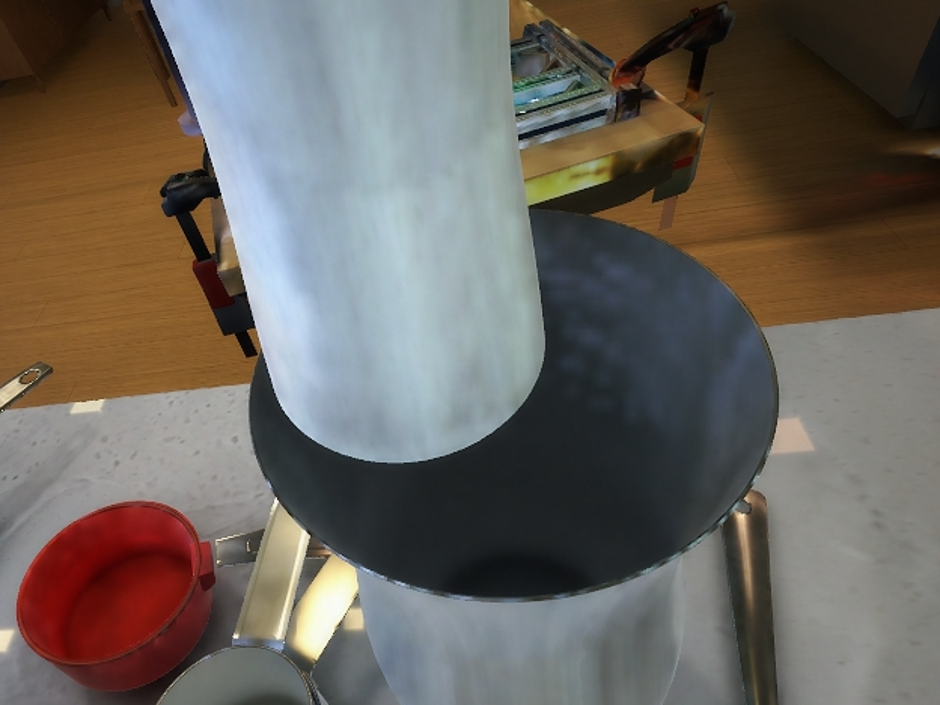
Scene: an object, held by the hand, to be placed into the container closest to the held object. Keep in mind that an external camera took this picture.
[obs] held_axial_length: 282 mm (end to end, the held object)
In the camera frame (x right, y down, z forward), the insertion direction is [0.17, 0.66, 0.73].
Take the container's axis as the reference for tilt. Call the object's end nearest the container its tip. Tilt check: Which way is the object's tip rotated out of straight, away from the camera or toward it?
The tip is rotated 6° away from the camera.
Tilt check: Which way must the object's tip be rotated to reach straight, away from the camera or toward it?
The tip must be rotated 6° toward the camera.
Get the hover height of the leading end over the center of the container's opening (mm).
3.8
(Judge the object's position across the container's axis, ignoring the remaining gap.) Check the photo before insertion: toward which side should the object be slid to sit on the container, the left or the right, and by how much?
The right, 12.9 mm
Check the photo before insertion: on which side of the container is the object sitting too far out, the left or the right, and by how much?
The left, 12.9 mm
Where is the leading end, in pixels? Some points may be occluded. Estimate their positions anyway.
(406, 348)
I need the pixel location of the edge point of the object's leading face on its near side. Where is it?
(419, 466)
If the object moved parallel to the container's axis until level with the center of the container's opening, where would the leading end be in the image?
(410, 364)
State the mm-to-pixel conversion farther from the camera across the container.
4.6
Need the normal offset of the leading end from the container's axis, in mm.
12.9
